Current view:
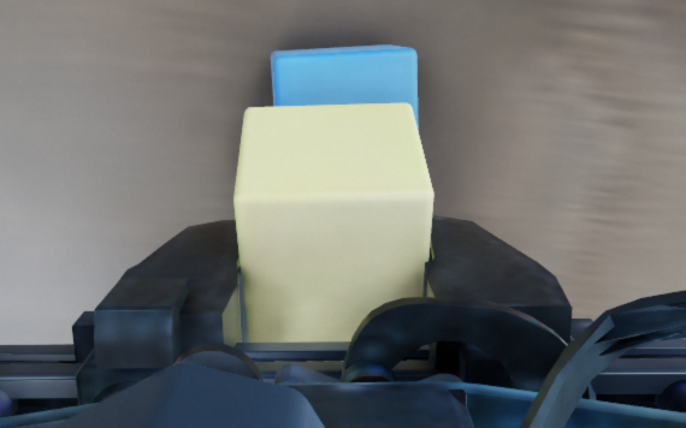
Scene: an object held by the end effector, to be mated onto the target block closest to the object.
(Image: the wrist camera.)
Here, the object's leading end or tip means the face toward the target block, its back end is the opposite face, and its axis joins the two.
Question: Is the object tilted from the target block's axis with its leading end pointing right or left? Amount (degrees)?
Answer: Right, 3°

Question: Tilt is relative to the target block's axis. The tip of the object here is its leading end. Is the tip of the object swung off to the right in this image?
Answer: Yes.

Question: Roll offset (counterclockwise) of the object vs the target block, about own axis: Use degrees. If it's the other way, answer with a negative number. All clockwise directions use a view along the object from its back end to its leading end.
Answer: -1

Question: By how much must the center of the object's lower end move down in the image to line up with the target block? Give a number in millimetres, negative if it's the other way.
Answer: -5.9

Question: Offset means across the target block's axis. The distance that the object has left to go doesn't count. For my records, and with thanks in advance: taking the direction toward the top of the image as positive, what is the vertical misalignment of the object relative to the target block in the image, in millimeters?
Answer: -5.9 mm

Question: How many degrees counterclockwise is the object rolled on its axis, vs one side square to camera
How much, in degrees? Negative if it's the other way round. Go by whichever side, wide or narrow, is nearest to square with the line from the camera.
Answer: -2

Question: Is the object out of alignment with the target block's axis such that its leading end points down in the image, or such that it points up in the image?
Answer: Up

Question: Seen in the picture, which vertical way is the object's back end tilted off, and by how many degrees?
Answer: Down, 21°
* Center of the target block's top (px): (351, 199)
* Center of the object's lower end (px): (329, 244)
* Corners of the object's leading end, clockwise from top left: (244, 104), (412, 99), (397, 355), (265, 358)
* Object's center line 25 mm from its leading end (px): (334, 332)
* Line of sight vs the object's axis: 37°
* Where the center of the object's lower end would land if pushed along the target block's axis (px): (323, 226)
